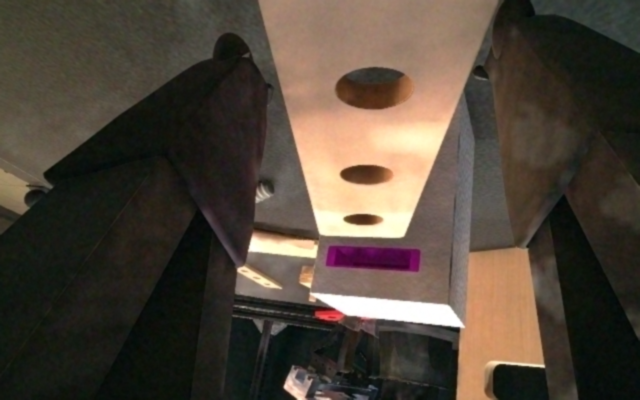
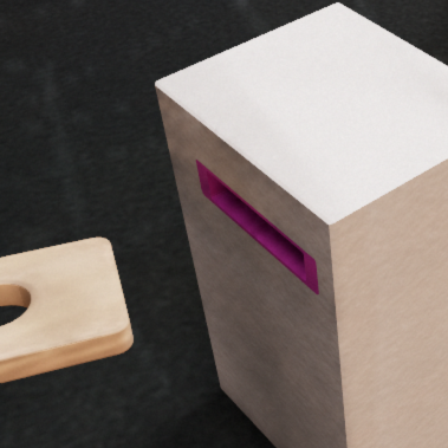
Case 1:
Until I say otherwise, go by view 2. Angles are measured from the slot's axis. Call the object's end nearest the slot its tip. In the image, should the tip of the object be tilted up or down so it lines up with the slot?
up

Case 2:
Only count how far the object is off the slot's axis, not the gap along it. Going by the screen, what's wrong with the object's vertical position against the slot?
It's high

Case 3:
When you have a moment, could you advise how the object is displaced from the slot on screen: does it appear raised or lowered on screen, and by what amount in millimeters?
Raised, 1.1 mm

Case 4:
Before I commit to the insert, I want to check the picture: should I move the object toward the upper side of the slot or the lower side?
Move it toward the lower side in the picture.

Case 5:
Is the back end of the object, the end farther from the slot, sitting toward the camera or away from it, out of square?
Away from it

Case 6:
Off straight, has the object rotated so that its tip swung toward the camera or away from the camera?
Toward the camera

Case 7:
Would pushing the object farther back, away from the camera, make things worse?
Yes

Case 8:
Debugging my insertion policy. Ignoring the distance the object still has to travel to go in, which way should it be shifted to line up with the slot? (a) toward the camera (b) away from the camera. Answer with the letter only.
a
